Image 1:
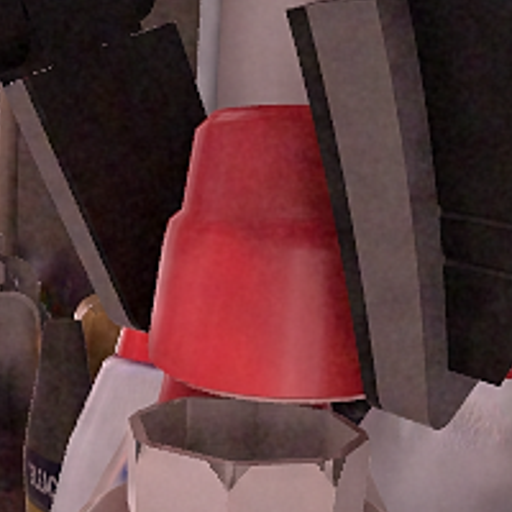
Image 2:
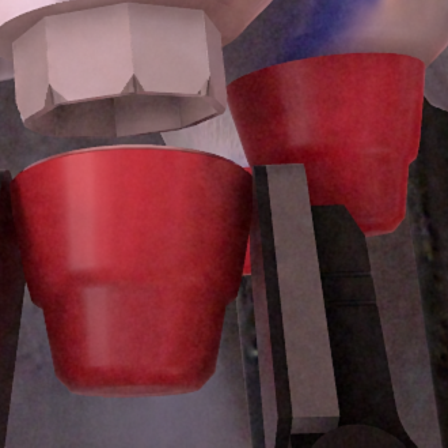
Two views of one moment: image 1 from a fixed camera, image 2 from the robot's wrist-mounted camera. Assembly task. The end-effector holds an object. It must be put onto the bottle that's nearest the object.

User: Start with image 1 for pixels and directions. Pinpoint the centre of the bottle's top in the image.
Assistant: (246, 423)
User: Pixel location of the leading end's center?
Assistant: (293, 348)
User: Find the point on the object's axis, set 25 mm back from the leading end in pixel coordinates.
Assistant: (292, 137)
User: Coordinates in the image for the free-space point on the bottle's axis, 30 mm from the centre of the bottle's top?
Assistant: (260, 157)
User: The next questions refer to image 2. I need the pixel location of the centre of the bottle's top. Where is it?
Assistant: (125, 117)
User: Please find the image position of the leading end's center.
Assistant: (132, 185)
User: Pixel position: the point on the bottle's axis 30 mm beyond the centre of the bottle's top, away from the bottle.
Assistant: (144, 343)
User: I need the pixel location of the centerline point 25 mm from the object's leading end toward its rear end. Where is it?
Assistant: (135, 365)
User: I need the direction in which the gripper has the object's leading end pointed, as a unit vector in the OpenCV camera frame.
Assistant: [-0.02, -0.93, 0.37]
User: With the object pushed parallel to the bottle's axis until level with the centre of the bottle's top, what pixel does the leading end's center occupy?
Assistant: (128, 128)
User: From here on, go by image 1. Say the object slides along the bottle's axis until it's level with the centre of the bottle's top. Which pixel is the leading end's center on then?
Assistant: (289, 413)
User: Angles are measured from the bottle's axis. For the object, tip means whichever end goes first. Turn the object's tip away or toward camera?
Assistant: toward
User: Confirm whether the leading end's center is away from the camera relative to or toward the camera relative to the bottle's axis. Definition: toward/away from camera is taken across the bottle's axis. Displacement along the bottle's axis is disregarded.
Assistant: away
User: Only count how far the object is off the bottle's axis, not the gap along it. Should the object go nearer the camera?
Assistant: Yes
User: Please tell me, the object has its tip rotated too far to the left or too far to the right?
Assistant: Too far to the right.
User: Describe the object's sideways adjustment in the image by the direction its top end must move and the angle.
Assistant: Right, 3.6°
